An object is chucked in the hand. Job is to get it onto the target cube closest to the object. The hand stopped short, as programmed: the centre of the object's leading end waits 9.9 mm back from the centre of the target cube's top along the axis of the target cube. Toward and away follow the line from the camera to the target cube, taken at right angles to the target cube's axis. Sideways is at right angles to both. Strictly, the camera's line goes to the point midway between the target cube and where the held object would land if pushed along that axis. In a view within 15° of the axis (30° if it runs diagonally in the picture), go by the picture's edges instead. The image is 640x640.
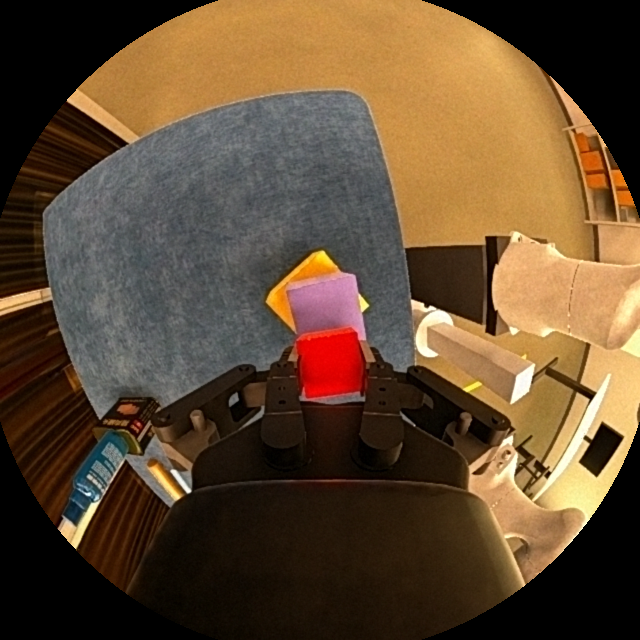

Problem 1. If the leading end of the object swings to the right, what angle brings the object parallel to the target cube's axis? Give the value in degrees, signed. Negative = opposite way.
-4
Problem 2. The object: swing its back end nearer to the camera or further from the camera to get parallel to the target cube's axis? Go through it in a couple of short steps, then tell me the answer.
Leading end at (331, 354)
30 mm back along its center line: (331, 365)
If it were straight, that would be at (341, 374)
The difference has a component of 12.0 px nearer to the camera
At about 1.49 px/mm, that's 12.0 / 1.49 = 8.1 mm
Its back end leans asin(8.1 / 30) = 16° that way, so its leading end points further from the camera
=> Further
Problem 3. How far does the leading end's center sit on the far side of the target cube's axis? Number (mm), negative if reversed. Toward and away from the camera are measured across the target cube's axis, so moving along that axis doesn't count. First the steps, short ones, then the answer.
Leading end at (331, 354), target cube at (328, 316)
Gap along the axis ≈ 9.9 mm
Pushed straight on, it lands at (328, 349)
Its miss has a component of 28.1 px further from the camera
Scale that way ≈ 1.29 px/mm
Offset = 28.1 / 1.29 = 21.8 mm
=> 21.8
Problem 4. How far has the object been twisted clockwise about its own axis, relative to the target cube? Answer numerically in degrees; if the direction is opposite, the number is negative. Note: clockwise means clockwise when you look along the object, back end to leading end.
4
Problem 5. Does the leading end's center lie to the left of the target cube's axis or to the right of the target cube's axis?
Left
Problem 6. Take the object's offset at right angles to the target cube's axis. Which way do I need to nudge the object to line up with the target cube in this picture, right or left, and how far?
Right, 12.8 mm
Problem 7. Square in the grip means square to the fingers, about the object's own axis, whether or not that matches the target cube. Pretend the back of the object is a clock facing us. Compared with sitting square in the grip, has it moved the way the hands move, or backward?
It has moved backward, 9°.
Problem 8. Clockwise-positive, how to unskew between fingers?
+9°
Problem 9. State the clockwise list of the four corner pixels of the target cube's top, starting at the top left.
(285, 290), (355, 274), (366, 339), (302, 356)
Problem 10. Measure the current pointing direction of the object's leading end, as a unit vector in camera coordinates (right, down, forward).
[0.05, -0.05, 1.00]
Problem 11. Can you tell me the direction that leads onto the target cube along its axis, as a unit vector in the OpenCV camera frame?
[-0.15, -0.25, 0.96]
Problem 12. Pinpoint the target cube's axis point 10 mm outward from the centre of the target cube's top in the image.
(331, 319)
